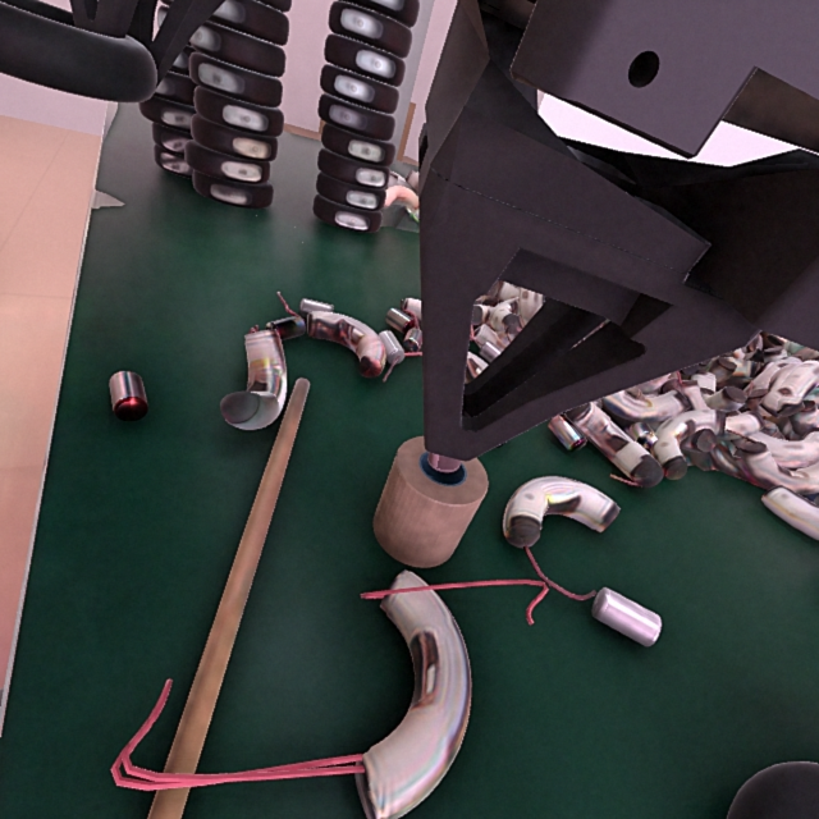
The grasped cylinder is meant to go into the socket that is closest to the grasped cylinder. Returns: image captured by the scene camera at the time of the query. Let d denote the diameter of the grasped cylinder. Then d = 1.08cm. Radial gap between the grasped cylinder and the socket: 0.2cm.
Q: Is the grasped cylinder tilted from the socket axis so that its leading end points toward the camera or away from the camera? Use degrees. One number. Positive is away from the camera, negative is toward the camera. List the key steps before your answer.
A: If it were straight, the grasped cylinder would be seen about 52° from end-on
It's seen about 45° from end-on
Its upper end leans 52 - 45 = 7° toward the camera, so its leading end points away from the camera
Final answer: 7
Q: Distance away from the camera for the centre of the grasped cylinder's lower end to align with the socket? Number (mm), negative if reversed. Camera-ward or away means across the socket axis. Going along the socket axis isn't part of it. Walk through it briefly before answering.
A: Leading end at (444, 461), socket at (443, 467)
Gap along the axis ≈ 2.7 mm
Pushed straight in, it lands at (441, 467)
Its miss has a component of 0.5 px toward the camera
Scale that way ≈ 1.95 px/mm
Offset = 0.5 / 1.95 = 0.3 mm
Final answer: 0.3
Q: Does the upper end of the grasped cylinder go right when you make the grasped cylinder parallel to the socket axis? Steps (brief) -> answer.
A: Leading end at (444, 461)
10 mm back along its center line: (448, 438)
If it were straight, that would be at (454, 438)
The difference has a component of 4.9 px left
At about 3.26 px/mm, that's 4.9 / 3.26 = 1.5 mm
Its upper end leans asin(1.5 / 10) = 9° that way, so its leading end points right
Final answer: Yes
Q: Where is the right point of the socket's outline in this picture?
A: (464, 477)
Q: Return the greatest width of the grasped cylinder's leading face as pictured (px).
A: 33
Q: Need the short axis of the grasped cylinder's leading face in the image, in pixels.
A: 24
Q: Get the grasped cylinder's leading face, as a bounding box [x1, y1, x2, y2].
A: [427, 449, 460, 473]
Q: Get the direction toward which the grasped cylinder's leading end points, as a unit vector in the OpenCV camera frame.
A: [-0.10, 0.77, 0.63]
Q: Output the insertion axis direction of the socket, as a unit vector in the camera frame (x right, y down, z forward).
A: [-0.28, 0.78, 0.56]
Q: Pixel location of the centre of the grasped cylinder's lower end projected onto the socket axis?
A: (445, 461)
